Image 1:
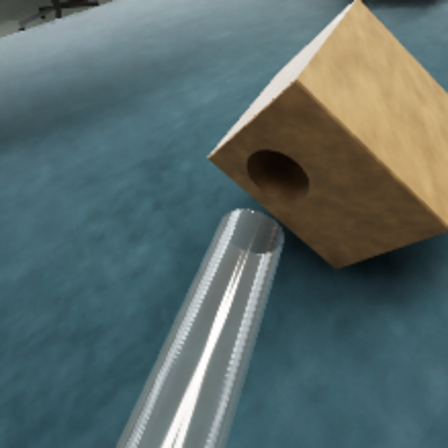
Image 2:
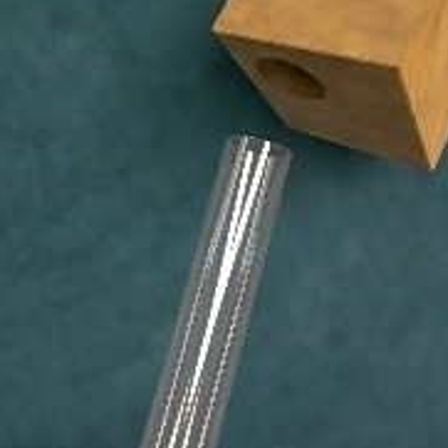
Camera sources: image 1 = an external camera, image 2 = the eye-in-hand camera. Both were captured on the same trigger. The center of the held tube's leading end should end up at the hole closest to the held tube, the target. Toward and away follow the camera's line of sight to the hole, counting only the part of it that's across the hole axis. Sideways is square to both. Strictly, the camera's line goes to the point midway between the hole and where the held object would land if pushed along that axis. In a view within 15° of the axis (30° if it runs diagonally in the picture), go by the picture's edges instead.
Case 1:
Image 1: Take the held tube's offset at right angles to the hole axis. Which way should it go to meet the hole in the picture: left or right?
Left

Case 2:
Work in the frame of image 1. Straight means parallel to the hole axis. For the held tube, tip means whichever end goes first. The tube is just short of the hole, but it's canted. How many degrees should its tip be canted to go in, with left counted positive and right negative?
-8°

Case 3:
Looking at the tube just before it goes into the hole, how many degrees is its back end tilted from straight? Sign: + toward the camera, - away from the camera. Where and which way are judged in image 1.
+9°

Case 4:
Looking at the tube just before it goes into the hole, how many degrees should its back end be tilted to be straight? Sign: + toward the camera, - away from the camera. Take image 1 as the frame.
-9°

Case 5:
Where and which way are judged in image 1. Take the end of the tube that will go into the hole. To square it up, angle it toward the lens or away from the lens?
Toward the lens
